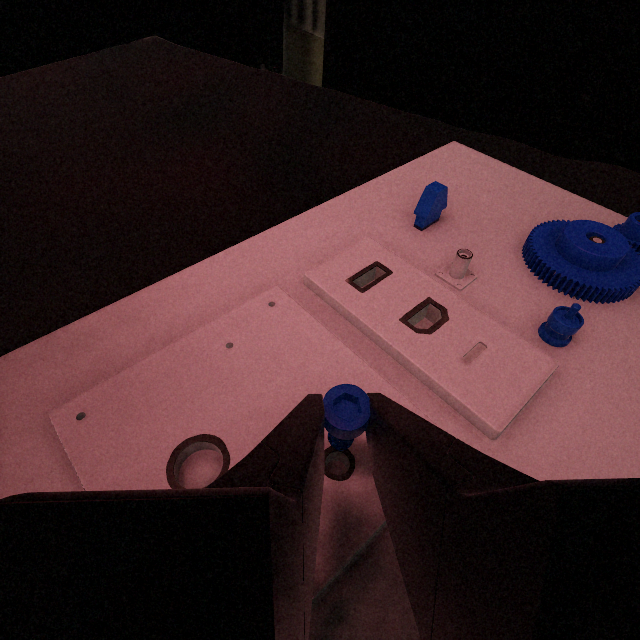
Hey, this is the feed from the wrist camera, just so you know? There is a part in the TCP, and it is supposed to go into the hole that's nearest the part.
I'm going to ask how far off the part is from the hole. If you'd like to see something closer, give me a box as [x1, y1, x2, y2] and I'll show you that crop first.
[280, 350, 400, 470]
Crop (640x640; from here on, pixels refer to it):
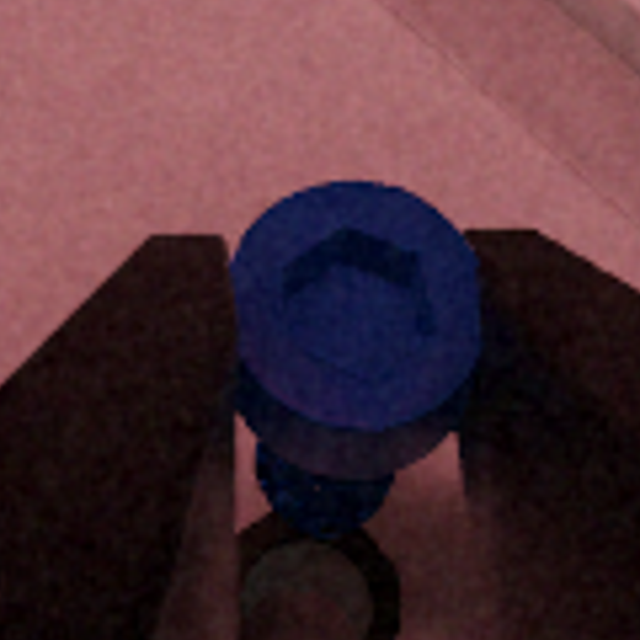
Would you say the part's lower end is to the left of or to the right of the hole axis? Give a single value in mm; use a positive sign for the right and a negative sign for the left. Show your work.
Bottom at (322, 466), hole at (307, 599)
Gap along the axis ≈ 19.9 mm
Pushed straight in, it lands at (300, 591)
Its miss has a component of 8.1 px to the left
Scale that way ≈ 15.01 px/mm
Offset = 8.1 / 15.01 = 0.5 mm
So: -0.5
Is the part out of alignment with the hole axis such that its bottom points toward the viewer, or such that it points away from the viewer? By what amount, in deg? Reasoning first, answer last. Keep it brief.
Bottom at (322, 466)
20 mm back along its center line: (346, 357)
If it were straight, that would be at (351, 306)
The difference has a component of 49.3 px toward the viewer
At about 17.37 px/mm, that's 49.3 / 17.37 = 2.8 mm
Its top leans asin(2.8 / 20) = 8° that way, so its bottom points away from the viewer
So: Away, 8°
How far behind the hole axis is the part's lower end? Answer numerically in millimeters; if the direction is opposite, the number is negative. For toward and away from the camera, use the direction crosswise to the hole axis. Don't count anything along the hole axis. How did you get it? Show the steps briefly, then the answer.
Bottom at (322, 466), hole at (307, 599)
Gap along the axis ≈ 19.9 mm
Pushed straight in, it lands at (300, 591)
Its miss has a component of 6.6 px away from the viewer
Scale that way ≈ 14.74 px/mm
Offset = 6.6 / 14.74 = 0.4 mm
So: +0.4
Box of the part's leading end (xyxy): [253, 397, 392, 537]
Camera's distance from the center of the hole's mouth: 14.8 cm
